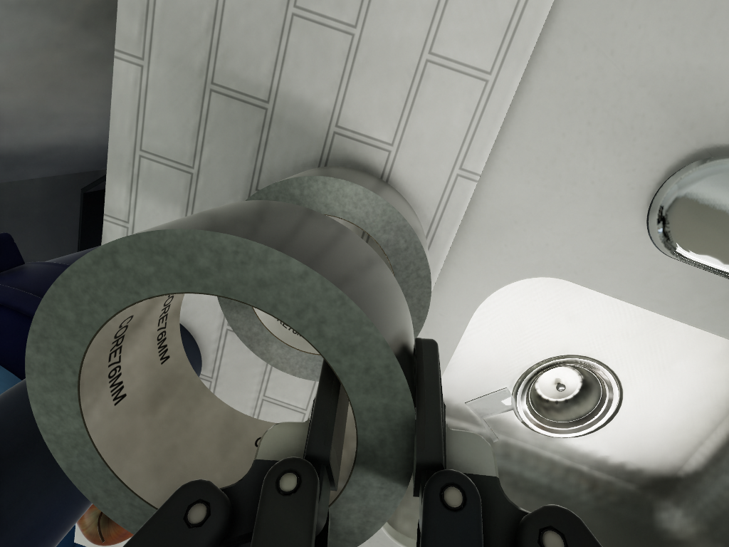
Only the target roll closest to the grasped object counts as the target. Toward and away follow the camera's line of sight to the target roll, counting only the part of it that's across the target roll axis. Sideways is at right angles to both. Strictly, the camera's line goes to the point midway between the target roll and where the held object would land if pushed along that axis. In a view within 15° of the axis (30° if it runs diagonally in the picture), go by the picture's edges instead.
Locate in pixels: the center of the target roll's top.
[319, 289]

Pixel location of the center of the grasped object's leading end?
[275, 341]

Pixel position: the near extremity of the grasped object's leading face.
[345, 224]

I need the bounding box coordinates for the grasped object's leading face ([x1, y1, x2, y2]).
[142, 199, 414, 453]

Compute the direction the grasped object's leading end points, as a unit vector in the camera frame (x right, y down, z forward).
[0.11, -0.31, 0.94]

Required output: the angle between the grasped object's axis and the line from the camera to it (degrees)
34 degrees

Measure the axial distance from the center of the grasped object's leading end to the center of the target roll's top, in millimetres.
52.1 mm

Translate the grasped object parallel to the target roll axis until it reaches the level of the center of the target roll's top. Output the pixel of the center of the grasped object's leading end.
[308, 289]

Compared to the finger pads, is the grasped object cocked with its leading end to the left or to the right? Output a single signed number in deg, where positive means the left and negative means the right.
-1

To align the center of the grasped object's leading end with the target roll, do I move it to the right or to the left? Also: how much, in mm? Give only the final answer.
Right, 4.7 mm

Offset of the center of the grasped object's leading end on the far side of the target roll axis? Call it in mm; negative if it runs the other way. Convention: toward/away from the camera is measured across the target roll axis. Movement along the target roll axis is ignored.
3.7
